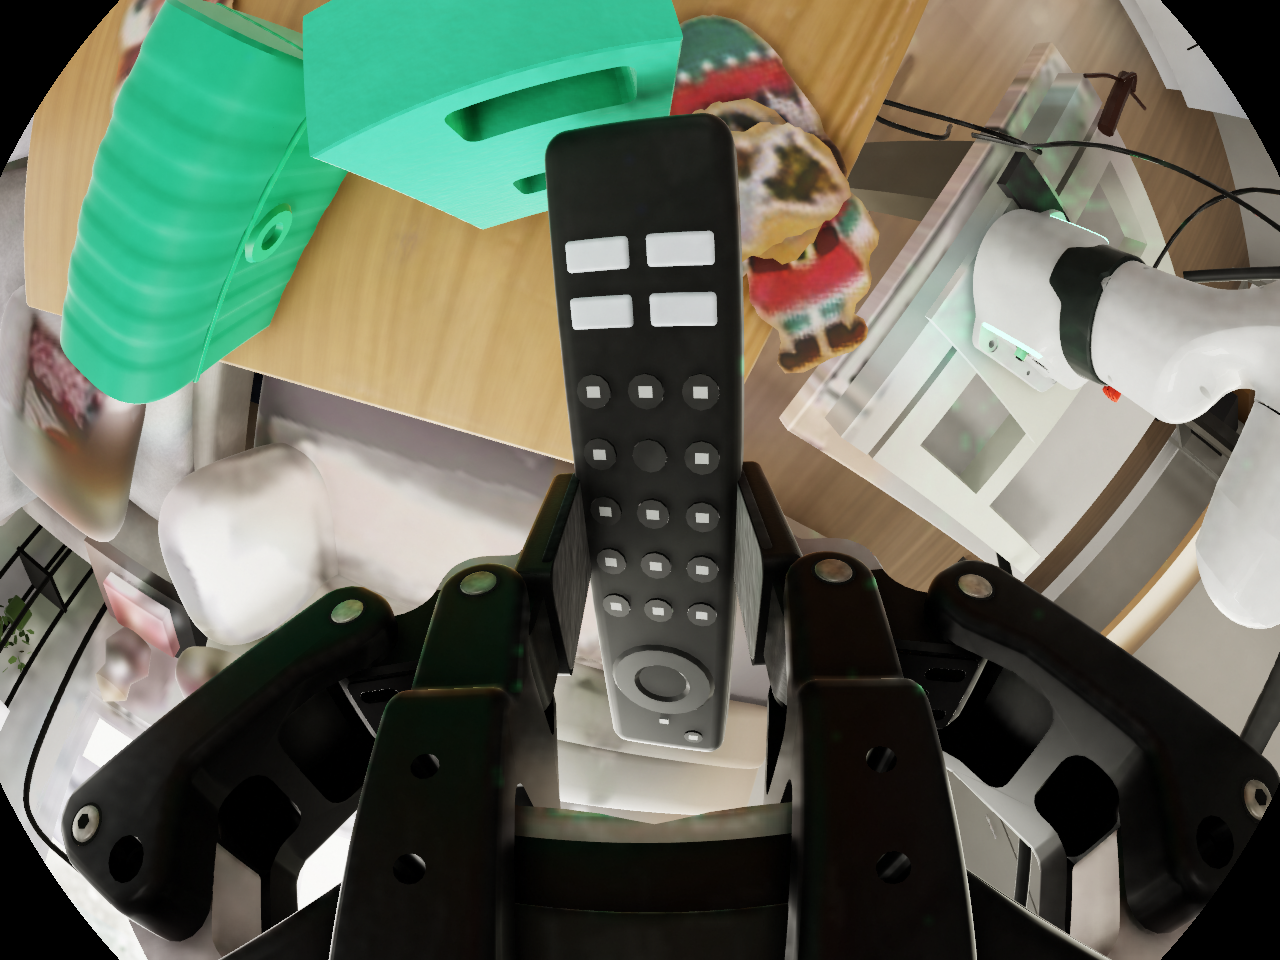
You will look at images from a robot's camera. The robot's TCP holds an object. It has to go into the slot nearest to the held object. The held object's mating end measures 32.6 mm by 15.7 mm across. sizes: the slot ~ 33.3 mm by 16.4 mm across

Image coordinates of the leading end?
(640, 126)

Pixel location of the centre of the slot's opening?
(543, 104)

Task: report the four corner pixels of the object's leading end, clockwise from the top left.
(545, 130), (720, 107), (728, 130), (576, 146)

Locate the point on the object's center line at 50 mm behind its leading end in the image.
(656, 391)

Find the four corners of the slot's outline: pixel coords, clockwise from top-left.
(438, 117), (636, 63), (636, 101), (469, 144)

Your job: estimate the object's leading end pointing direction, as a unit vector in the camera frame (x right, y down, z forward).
[-0.06, -0.91, -0.42]

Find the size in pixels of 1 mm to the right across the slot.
5.7

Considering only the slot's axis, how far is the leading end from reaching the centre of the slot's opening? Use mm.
8 mm

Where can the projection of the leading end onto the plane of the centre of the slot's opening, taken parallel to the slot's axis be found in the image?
(631, 90)

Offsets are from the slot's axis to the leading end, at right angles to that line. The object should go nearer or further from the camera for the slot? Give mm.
Nearer, 2 mm.

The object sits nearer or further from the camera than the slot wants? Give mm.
Further, 2 mm.

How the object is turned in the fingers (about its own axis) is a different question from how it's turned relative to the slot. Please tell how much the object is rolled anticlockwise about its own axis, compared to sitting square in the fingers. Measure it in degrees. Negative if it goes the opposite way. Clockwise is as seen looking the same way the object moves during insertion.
12

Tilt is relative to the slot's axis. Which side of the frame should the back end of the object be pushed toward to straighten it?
Right

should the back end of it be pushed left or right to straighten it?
right

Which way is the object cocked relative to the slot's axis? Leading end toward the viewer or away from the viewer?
toward

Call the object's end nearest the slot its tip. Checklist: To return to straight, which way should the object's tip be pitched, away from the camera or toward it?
The tip should be pitched 5° away from the camera.

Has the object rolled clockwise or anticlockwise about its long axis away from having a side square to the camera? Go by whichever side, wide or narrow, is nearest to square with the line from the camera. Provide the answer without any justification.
anticlockwise

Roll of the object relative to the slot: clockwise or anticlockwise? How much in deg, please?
anticlockwise, 15°

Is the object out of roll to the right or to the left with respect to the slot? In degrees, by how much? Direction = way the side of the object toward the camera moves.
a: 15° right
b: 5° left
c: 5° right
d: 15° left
d
